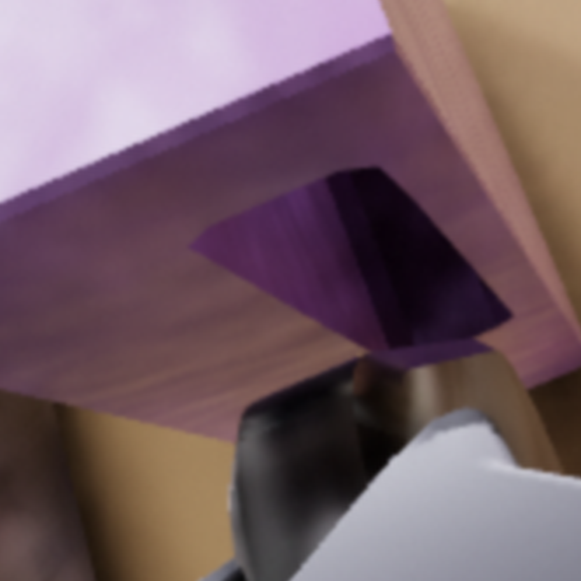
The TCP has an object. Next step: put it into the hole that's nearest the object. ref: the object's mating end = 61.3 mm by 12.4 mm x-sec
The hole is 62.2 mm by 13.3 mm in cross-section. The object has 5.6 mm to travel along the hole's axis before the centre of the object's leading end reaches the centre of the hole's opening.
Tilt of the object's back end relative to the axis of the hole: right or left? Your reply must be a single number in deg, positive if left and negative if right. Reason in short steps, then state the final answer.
Leading end at (381, 362)
10 mm back along its center line: (430, 482)
If it were straight, that would be at (425, 483)
The difference has a component of 4.4 px right
At about 13.14 px/mm, that's 4.4 / 13.14 = 0.3 mm
Its back end leans asin(0.3 / 10) = 2° that way, so its leading end points left
Answer: -2
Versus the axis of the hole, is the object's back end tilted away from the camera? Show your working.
If it were straight, the object would be seen about 78° from end-on
It's seen about 87° from end-on
Its back end leans 87 - 78 = 9° away from the camera, so its leading end points toward the camera
Answer: Yes
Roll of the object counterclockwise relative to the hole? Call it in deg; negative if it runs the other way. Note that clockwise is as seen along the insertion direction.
+4
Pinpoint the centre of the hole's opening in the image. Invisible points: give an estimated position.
(390, 289)
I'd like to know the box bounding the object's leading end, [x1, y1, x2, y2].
[230, 330, 480, 408]
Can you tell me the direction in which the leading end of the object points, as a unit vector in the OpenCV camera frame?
[-0.39, -0.91, 0.16]
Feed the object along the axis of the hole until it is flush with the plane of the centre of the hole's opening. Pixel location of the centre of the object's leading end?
(357, 297)
